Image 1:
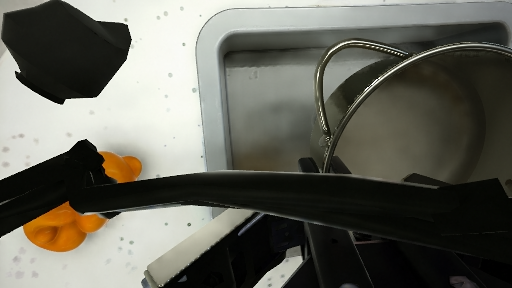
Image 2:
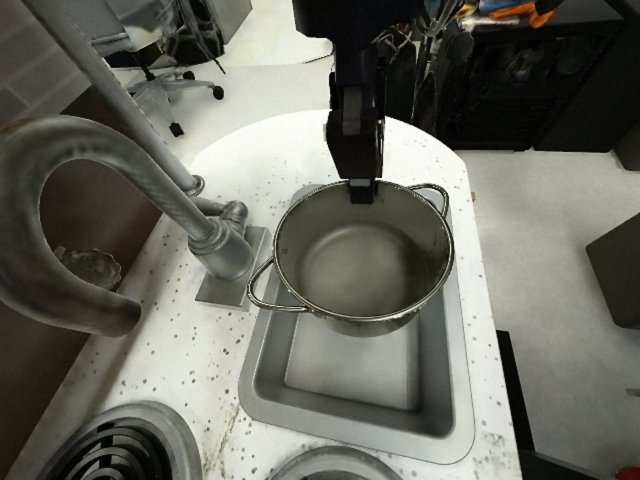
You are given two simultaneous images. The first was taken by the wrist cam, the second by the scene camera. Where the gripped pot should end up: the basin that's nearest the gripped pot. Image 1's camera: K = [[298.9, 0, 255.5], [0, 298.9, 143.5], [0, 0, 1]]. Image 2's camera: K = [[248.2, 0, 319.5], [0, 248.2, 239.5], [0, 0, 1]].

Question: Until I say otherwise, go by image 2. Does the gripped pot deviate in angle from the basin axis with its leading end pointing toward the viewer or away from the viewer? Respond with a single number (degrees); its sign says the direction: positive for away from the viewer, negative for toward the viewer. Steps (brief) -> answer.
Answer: Leading end at (359, 275)
50 mm back along its center line: (358, 243)
If it were straight, that would be at (360, 250)
The difference has a component of 7.1 px away from the viewer
At about 1.13 px/mm, that's 7.1 / 1.13 = 6.3 mm
Its back end leans asin(6.3 / 50) = 7° that way, so its leading end points toward the viewer
=> -7
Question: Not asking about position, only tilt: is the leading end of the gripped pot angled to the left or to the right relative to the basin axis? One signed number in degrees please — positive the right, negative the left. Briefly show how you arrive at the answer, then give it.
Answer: Leading end at (359, 275)
50 mm back along its center line: (358, 243)
If it were straight, that would be at (360, 250)
The difference has a component of 2.0 px to the left
At about 1.31 px/mm, that's 2.0 / 1.31 = 1.5 mm
Its back end leans asin(1.5 / 50) = 2° that way, so its leading end points to the right
=> +2
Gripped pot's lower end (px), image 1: (387, 141)
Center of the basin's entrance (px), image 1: (373, 137)
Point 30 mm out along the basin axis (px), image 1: (398, 147)
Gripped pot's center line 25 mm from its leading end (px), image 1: (407, 152)
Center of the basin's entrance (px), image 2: (358, 281)
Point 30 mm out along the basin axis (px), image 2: (358, 268)
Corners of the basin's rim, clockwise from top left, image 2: (303, 191), (436, 197), (456, 443), (248, 397)
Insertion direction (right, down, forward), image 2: [0.12, 0.51, 0.85]
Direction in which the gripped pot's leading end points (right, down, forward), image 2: [0.13, 0.62, 0.77]
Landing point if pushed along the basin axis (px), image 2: (359, 282)
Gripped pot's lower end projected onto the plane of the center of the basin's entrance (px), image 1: (374, 136)
